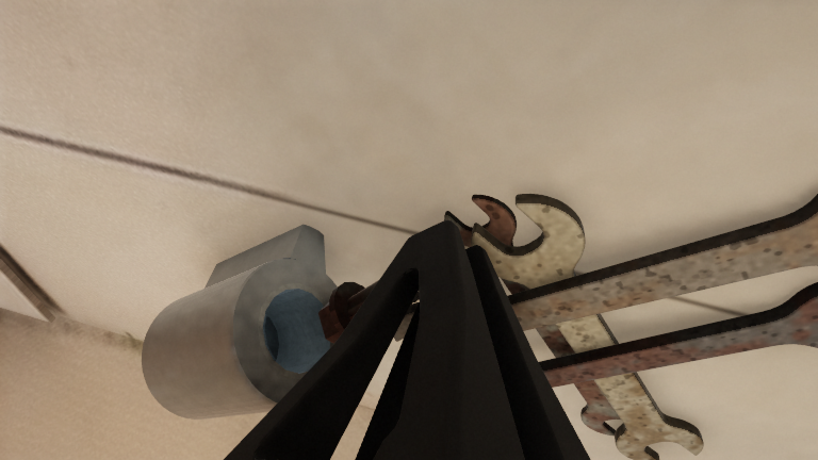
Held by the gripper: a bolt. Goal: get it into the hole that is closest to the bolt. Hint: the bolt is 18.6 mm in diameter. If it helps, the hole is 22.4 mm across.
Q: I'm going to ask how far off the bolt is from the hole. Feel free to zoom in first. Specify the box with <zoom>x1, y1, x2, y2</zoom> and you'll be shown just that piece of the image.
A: <zoom>210, 220, 420, 430</zoom>
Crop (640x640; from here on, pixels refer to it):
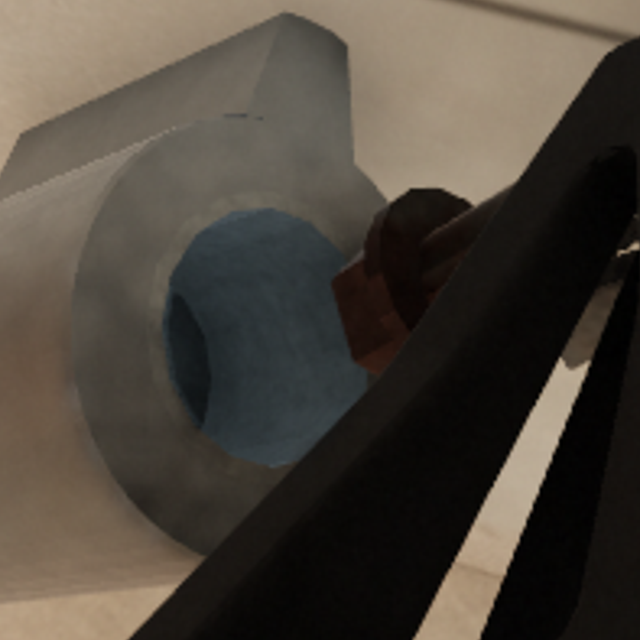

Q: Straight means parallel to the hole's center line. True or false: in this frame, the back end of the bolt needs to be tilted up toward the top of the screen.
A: False

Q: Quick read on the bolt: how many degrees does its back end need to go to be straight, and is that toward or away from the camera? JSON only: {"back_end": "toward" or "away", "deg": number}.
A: {"back_end": "toward", "deg": 5}

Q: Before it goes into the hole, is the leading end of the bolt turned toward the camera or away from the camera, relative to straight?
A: toward

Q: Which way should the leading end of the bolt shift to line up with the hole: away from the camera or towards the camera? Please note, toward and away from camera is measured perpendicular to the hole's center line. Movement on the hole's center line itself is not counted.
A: towards

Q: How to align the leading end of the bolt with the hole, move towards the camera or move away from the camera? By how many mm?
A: 11.9 mm towards

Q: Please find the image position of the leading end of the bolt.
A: [392, 319]

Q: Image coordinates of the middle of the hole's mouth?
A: [272, 333]

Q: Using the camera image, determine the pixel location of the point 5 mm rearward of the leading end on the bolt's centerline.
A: [428, 298]

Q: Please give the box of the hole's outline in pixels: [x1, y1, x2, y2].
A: [161, 207, 371, 466]

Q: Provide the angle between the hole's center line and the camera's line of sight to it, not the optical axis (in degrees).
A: 39

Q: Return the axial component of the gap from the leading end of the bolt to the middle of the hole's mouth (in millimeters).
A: 2.5

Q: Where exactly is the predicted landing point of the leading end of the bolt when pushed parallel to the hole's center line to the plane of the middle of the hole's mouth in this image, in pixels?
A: [374, 324]
